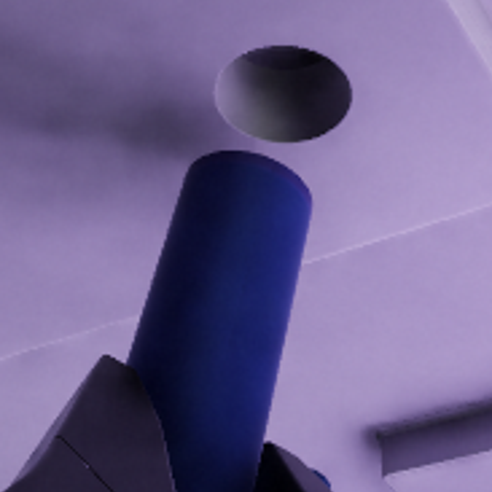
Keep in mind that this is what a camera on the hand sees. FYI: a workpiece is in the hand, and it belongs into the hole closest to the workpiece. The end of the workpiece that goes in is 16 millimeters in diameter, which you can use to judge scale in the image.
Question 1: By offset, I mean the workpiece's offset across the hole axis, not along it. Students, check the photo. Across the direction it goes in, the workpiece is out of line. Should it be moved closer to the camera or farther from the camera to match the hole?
Closer
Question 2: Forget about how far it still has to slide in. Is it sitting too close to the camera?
No
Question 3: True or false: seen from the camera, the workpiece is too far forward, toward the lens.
False
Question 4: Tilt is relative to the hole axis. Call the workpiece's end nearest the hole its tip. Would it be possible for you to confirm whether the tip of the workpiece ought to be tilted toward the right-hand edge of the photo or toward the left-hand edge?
It ought to be tilted toward the left-hand edge.
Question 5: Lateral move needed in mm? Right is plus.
3.8 mm
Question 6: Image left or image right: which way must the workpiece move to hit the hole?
Image right
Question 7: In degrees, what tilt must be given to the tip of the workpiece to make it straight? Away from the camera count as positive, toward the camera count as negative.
+2.0°
